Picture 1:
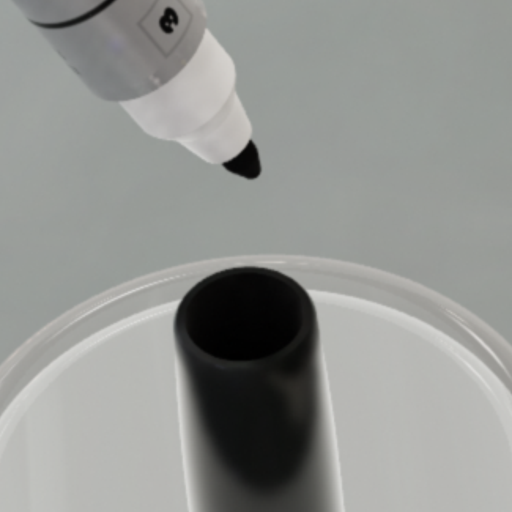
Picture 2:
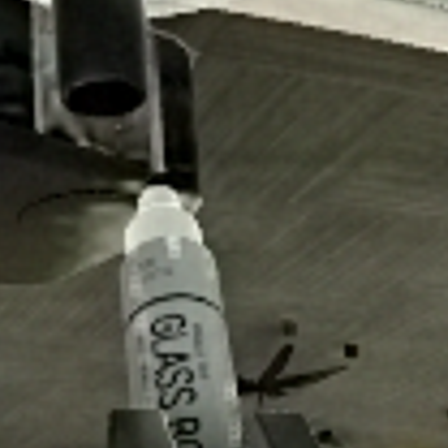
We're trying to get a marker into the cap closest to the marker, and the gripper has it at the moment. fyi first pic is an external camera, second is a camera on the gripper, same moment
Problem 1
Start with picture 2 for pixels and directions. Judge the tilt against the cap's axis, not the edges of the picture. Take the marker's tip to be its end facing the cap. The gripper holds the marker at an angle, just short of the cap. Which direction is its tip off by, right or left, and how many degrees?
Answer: Left, 2.5 degrees
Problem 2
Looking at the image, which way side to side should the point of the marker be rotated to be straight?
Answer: Right
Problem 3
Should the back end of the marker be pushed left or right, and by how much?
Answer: Left, 2.5°
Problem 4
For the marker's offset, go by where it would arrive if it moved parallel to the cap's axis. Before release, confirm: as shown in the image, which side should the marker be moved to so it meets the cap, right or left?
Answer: Left
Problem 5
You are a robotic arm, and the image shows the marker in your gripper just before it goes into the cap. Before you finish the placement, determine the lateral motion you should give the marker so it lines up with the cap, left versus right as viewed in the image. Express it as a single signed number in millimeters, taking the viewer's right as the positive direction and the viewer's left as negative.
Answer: -8.1 mm
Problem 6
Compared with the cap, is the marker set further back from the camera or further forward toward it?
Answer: Further back
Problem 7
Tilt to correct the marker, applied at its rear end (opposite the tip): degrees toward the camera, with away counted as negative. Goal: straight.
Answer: -25.4°
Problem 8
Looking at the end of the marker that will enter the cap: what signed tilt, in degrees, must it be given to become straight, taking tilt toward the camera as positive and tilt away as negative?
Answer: 25.4°
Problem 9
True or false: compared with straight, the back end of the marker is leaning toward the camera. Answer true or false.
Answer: true
